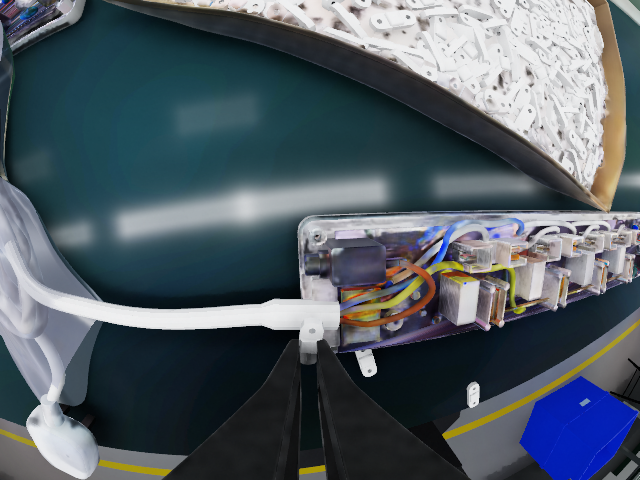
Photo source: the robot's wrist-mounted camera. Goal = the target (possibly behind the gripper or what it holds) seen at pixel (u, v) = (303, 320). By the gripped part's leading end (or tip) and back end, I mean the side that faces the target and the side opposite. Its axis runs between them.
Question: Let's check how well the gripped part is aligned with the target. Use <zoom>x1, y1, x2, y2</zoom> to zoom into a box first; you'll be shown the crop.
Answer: <zoom>260, 290, 390, 420</zoom>
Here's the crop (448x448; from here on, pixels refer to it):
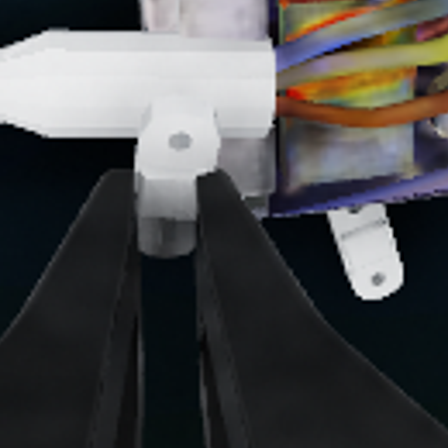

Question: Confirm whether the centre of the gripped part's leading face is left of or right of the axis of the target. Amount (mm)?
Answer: Right, 0.8 mm

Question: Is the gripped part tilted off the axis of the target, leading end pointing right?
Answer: Yes

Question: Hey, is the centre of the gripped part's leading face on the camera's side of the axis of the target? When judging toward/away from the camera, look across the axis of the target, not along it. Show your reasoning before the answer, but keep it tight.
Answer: Leading end at x=171, y=170, target at x=150, y=104
Gap along the axis ≈ 5.2 mm
Pushed straight on, it lands at x=166, y=149
Its miss has a component of 46.5 px away from the camera
Scale that way ≈ 8.22 px/mm
Offset = 46.5 / 8.22 = 5.7 mm
Answer: No

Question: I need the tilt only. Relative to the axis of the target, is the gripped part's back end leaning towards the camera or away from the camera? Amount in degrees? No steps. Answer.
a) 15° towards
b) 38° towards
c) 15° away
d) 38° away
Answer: c
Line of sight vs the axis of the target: 24°
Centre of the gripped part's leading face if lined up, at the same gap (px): x=154, y=125
